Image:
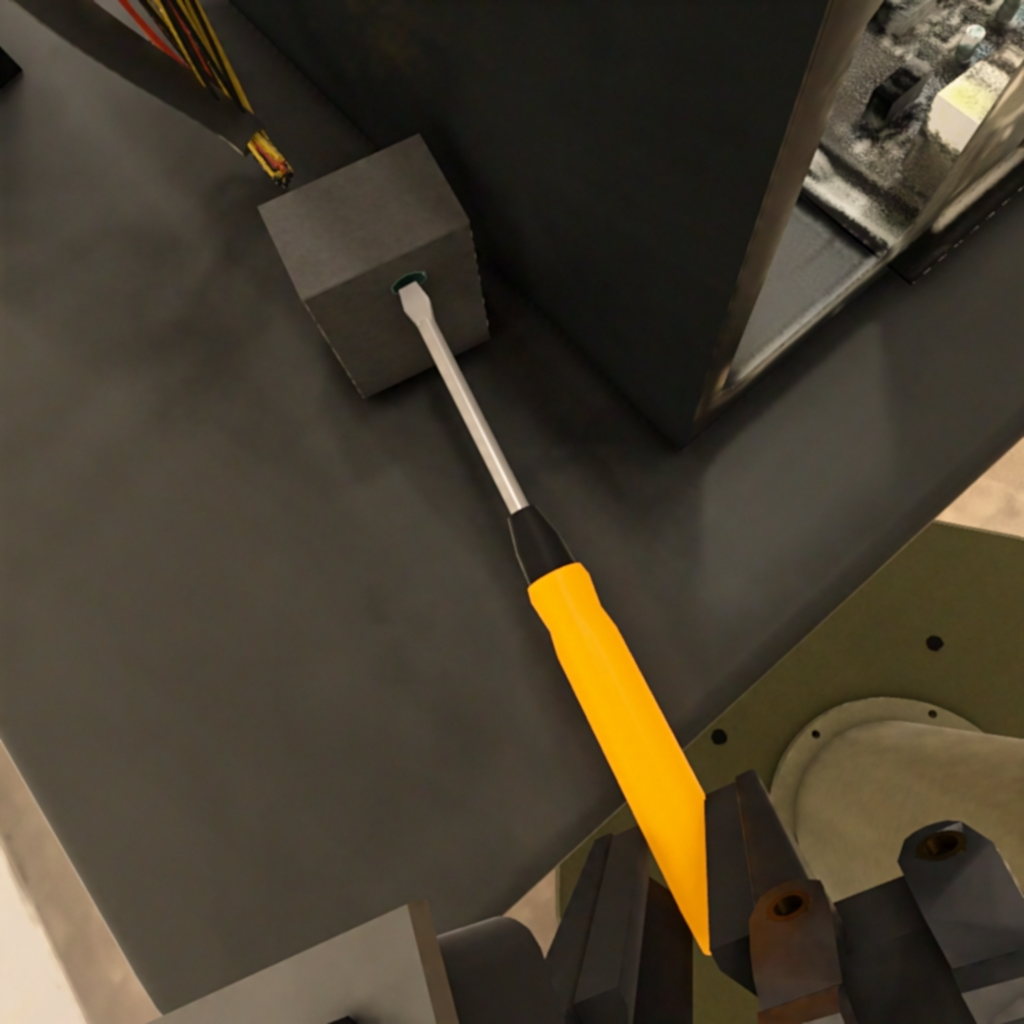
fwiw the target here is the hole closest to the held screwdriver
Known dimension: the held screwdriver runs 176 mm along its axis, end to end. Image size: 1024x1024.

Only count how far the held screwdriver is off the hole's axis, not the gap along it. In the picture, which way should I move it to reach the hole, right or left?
right
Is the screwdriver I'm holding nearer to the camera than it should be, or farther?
It's nearer than it should be.
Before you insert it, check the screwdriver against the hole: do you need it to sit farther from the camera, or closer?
Farther
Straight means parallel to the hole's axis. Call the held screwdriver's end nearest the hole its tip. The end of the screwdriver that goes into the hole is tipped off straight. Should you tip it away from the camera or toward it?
toward
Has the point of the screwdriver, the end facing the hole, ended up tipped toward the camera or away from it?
Away from it
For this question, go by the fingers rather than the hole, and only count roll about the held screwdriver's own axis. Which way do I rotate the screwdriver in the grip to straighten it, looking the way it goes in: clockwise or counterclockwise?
counterclockwise
